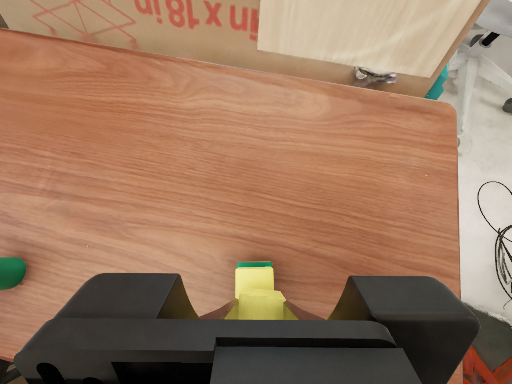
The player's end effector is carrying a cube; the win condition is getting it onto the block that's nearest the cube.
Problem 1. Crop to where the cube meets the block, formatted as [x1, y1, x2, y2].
[140, 194, 330, 384]
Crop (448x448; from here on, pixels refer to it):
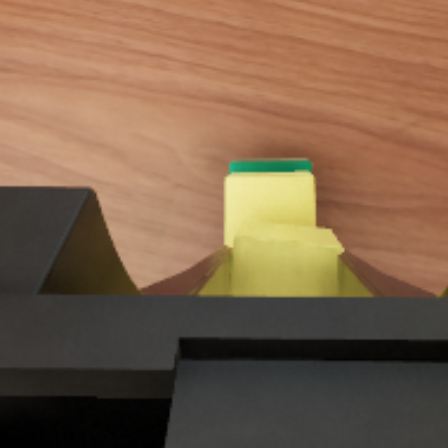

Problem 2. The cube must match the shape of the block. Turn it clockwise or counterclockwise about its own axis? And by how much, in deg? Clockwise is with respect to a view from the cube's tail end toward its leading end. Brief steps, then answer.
Across its leading end, its midline runs from (234, 271) to (328, 281)
Matched to the block, that would run from (234, 277) to (328, 275)
So it's rolled about 7° clockwise
=> Counterclockwise, 7 degrees

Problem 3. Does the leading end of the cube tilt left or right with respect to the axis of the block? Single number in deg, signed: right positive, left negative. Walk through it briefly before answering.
Leading end at (281, 276)
10 mm back along its center line: (281, 285)
If it were straight, that would be at (281, 285)
The difference has a component of 0.2 px left
At about 3.5 px/mm, that's 0.2 / 3.5 = 0.1 mm
Its tail end leans asin(0.1 / 10) = 1° that way, so its leading end points right
=> 1

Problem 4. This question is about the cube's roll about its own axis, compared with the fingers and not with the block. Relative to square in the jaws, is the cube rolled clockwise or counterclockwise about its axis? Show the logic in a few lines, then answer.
Across its leading end, its midline runs from (234, 271) to (328, 281)
Square in the fingers, that would run from (234, 276) to (328, 277)
So it's rolled about 5° clockwise
=> Clockwise

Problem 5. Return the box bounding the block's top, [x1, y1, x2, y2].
[223, 174, 322, 393]

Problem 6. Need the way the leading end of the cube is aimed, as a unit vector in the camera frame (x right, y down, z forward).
[0.01, 0.24, 0.97]

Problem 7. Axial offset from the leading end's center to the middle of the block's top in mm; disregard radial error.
Unclear from nearly end-on: about 0 to 6 mm. A look from the side would settle it.

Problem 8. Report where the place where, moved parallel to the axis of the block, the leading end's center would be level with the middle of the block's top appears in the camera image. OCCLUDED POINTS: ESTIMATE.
(281, 275)

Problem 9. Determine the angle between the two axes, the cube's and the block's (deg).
1 degree
